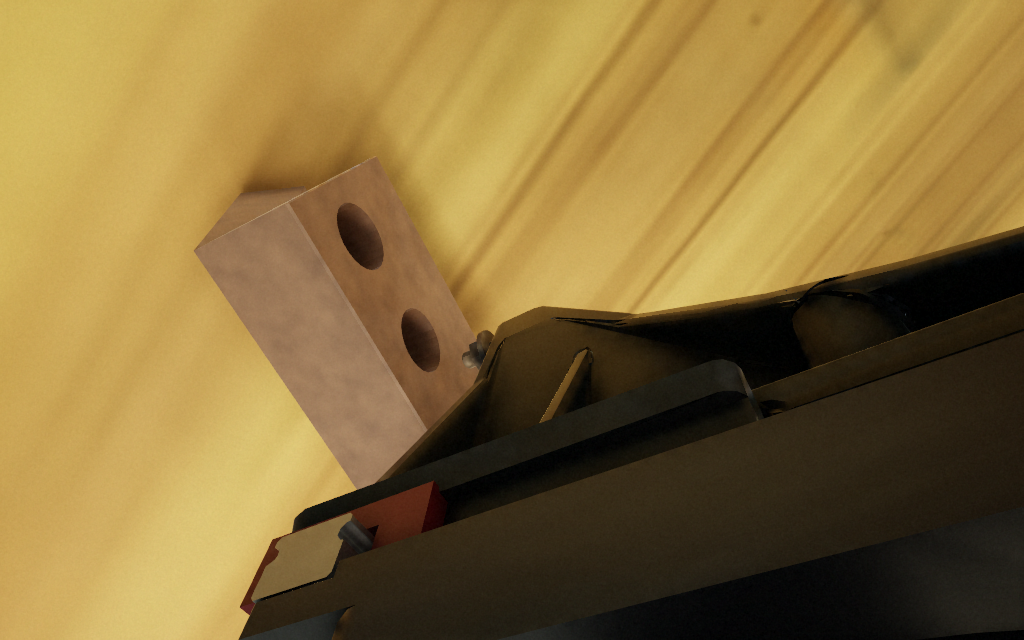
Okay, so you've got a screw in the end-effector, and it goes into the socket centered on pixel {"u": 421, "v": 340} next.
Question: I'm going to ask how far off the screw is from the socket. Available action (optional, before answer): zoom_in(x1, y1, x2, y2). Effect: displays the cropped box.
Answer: zoom_in(360, 280, 540, 460)
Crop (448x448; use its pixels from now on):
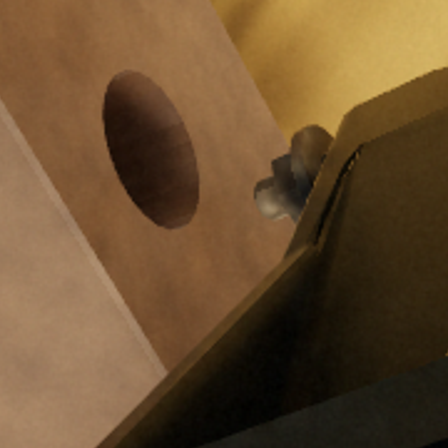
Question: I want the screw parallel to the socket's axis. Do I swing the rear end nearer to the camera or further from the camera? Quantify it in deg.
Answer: further, 1 degree
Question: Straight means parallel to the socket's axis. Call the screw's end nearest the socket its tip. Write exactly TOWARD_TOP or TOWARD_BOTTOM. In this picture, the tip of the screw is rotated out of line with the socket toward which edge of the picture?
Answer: TOWARD_BOTTOM
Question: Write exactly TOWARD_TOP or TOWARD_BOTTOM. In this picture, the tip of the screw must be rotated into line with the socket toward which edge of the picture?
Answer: TOWARD_TOP
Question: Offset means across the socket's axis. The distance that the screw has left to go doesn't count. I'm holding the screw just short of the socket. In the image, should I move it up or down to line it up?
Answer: up
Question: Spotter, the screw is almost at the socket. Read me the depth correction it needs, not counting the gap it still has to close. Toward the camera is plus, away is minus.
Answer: +6.0 mm
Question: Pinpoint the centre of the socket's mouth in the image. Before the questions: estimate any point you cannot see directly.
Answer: (153, 149)
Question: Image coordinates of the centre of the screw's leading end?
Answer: (263, 202)
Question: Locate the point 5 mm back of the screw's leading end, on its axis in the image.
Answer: (306, 184)
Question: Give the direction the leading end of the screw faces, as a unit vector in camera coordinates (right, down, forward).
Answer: [-0.86, 0.36, 0.36]
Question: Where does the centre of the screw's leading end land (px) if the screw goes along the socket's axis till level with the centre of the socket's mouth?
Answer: (210, 220)
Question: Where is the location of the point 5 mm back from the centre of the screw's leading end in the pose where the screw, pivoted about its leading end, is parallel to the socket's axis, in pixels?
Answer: (308, 186)
